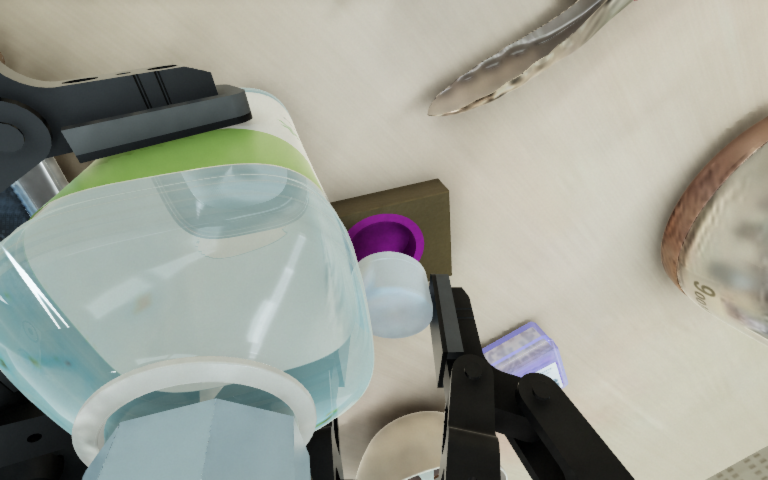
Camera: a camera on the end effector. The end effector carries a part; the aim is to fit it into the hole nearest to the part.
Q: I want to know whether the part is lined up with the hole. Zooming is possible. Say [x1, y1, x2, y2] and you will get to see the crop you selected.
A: [290, 140, 510, 360]
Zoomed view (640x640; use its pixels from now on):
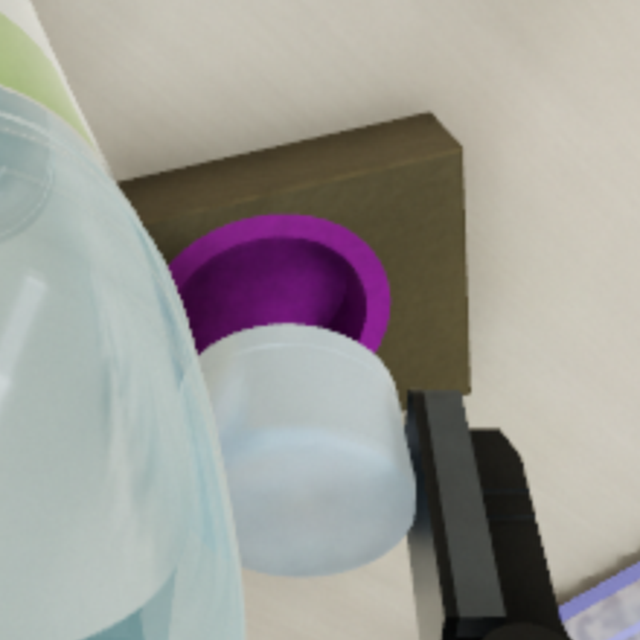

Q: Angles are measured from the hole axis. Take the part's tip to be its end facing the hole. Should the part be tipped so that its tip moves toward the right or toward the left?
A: Its tip should move toward the left.

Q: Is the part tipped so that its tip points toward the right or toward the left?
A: Its tip points toward the right.

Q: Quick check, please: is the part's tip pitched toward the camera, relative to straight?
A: Yes

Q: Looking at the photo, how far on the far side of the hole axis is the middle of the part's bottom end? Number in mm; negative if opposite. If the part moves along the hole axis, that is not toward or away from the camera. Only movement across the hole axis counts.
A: -6.5

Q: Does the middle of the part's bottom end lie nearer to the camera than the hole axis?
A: Yes

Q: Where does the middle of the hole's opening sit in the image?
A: (268, 324)

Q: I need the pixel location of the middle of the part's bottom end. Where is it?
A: (287, 403)

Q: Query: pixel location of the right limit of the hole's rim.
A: (364, 287)

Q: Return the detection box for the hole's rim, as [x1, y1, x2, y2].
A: [166, 236, 366, 404]

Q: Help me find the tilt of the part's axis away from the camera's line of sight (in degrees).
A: 47°

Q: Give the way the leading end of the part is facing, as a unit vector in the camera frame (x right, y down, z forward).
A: [0.02, -0.65, 0.76]

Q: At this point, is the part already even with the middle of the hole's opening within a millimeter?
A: No

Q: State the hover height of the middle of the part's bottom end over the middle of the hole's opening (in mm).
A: 28.8 mm

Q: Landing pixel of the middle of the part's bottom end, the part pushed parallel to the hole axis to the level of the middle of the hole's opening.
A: (248, 299)

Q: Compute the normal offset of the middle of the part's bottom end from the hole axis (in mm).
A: 6.7 mm
